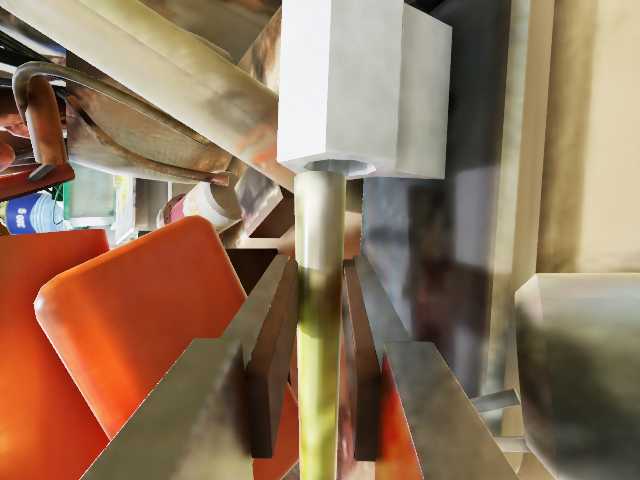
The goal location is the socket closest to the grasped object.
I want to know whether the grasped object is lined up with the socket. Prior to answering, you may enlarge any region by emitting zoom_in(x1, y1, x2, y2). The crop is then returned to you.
zoom_in(120, 110, 430, 420)
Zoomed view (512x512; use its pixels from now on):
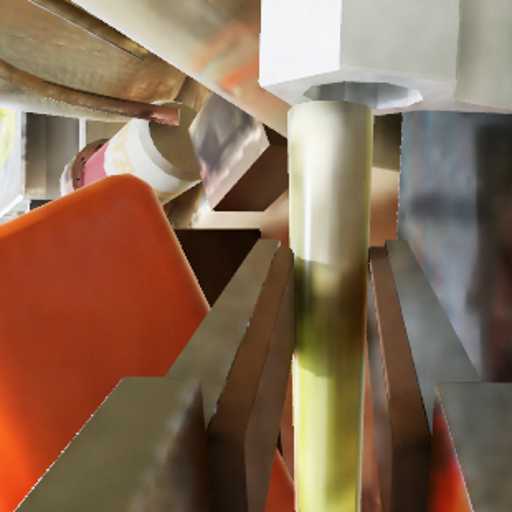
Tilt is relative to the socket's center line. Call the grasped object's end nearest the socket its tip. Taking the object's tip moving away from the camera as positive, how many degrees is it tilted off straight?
3.1°
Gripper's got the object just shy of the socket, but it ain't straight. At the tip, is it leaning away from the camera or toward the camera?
Away
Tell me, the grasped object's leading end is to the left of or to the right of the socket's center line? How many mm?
left, 5 mm
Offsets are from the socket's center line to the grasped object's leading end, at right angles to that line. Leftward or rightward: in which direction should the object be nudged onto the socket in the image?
Rightward
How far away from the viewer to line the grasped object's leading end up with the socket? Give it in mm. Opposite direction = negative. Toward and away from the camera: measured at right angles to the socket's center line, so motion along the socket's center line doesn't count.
-3
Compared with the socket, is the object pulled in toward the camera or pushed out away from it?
Pushed out
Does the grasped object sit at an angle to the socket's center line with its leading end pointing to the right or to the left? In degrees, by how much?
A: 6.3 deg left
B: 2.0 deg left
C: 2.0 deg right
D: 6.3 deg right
B
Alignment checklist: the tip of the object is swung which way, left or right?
left
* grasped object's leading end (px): (330, 112)
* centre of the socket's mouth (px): (362, 96)
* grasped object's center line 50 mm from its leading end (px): (328, 414)
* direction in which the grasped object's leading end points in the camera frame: [0.01, -1.00, 0.03]
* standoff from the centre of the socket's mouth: 2 mm
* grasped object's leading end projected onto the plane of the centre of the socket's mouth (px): (331, 99)
